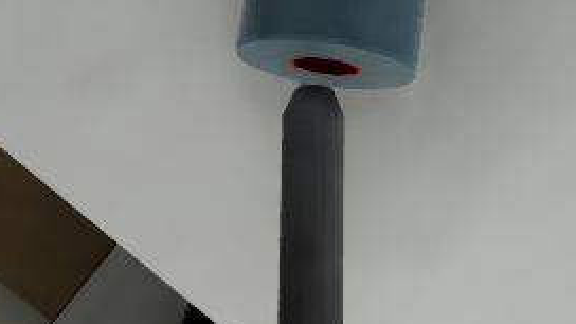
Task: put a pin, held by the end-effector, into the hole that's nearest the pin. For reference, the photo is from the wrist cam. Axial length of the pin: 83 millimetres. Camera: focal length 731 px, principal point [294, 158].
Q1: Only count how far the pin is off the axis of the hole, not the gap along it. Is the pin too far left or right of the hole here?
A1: left
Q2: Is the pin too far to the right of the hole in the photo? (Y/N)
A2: N
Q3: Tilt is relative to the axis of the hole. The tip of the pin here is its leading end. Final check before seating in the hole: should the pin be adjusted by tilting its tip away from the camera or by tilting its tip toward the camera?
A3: It should be adjusted by tilting its tip 3° toward the camera.
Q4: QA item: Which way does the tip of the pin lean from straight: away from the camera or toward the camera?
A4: The tip leans 3° away from the camera.
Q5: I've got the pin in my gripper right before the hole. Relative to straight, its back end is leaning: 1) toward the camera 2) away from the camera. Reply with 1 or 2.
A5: 1
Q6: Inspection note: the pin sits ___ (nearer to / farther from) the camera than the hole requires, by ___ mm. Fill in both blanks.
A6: Nearer to, 3.7 mm
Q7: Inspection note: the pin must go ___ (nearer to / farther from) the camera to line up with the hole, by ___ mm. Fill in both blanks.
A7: Farther from, 3.7 mm
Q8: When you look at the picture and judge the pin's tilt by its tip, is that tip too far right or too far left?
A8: The tip is too far left.
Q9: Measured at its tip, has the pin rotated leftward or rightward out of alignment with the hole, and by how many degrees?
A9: Leftward, 7°
